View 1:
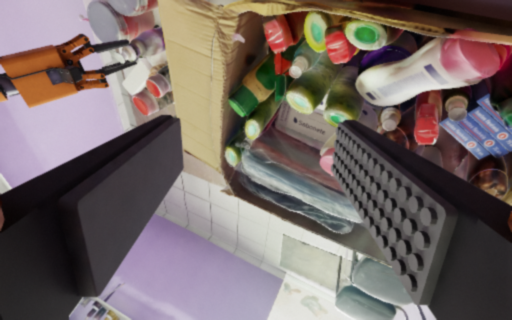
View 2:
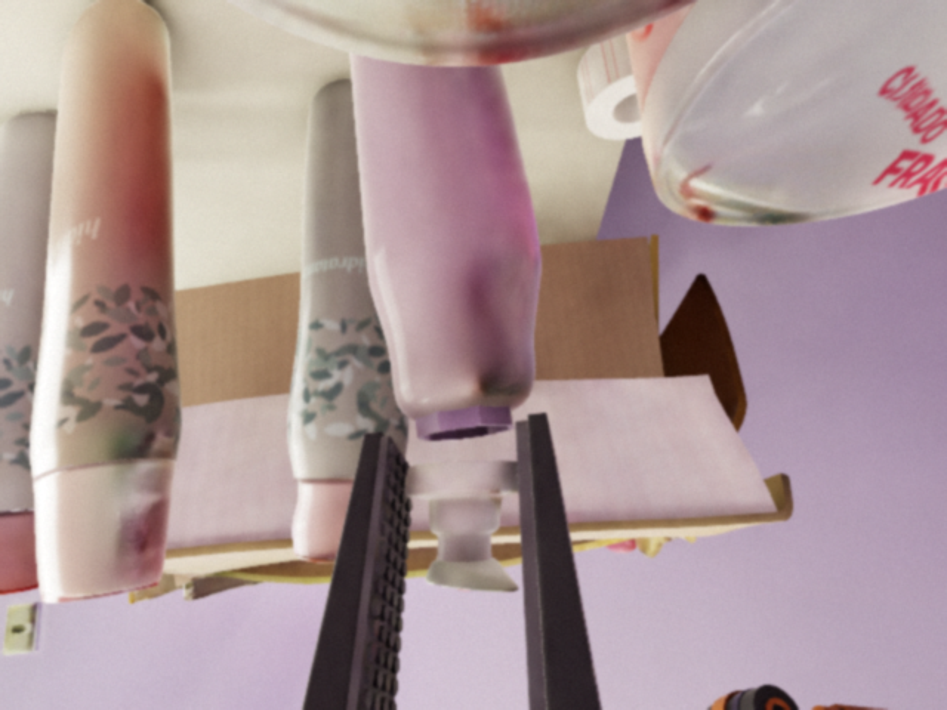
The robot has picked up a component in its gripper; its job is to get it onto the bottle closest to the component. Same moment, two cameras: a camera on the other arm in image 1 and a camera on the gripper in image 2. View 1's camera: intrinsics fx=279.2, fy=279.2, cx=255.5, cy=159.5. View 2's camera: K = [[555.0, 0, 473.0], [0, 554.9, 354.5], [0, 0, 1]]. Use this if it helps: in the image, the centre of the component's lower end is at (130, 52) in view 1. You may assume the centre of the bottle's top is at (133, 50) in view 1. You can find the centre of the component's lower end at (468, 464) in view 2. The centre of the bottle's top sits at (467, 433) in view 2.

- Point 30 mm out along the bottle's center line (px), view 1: (122, 55)
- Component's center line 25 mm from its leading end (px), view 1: (120, 57)
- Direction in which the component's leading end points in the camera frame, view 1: [0.48, -0.62, 0.63]
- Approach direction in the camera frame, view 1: [0.44, -0.57, 0.69]
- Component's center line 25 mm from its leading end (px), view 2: (470, 567)
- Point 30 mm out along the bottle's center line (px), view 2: (480, 554)
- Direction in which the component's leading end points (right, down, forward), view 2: [-0.03, -0.96, 0.29]
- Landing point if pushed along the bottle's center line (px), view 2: (464, 434)
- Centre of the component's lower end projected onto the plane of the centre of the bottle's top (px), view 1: (133, 51)
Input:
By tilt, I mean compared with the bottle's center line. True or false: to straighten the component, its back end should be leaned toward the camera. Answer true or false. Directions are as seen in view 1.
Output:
true
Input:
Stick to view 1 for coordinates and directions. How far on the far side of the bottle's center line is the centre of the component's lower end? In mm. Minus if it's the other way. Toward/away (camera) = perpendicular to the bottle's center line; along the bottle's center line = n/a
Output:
0
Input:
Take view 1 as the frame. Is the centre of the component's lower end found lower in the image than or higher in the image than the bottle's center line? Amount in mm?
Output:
Lower, 1 mm
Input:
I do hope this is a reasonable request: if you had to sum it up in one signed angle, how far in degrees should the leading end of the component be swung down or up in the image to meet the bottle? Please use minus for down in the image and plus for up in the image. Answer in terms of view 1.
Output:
-3.1°
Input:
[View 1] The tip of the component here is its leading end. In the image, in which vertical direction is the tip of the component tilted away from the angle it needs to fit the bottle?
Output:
Up
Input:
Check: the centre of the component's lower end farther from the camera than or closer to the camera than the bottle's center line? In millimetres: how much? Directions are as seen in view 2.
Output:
Can't tell exactly from this view: somewhere between 5 mm closer and 5 mm farther. A closer look or another angle would help.
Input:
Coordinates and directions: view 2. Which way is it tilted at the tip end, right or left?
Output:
right
